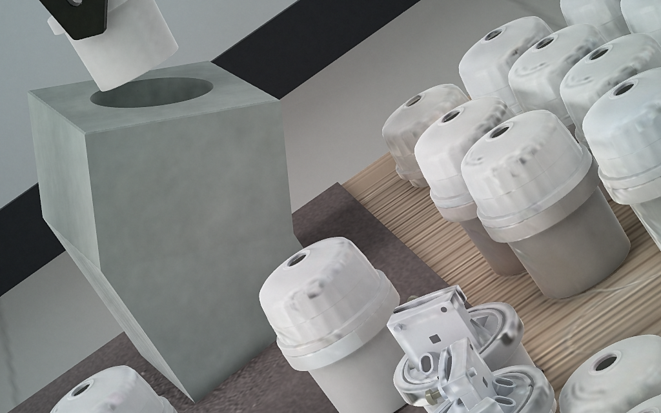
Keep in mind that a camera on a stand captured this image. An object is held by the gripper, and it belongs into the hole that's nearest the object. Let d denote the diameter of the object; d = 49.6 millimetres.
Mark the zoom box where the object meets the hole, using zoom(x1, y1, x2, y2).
zoom(40, 0, 280, 240)
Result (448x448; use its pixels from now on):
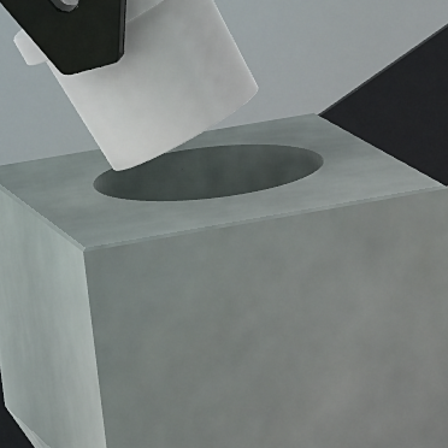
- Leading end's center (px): (186, 129)
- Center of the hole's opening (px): (208, 172)
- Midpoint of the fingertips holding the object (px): (113, 41)
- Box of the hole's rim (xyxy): [93, 144, 323, 201]
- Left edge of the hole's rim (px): (92, 184)
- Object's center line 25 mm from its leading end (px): (133, 37)
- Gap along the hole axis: 10.9 mm
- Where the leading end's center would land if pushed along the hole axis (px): (191, 173)
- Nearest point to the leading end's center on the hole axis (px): (203, 127)

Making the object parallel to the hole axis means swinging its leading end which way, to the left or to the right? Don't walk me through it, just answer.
Left

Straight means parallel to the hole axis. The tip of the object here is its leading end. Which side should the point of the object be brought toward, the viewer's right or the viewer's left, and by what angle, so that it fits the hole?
The viewer's left, 23°

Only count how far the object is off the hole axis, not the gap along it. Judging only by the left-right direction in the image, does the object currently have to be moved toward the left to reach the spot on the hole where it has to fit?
No

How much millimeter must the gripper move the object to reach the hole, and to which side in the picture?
4.1 mm to the right

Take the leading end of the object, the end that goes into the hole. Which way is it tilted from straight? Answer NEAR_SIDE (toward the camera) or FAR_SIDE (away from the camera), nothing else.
NEAR_SIDE
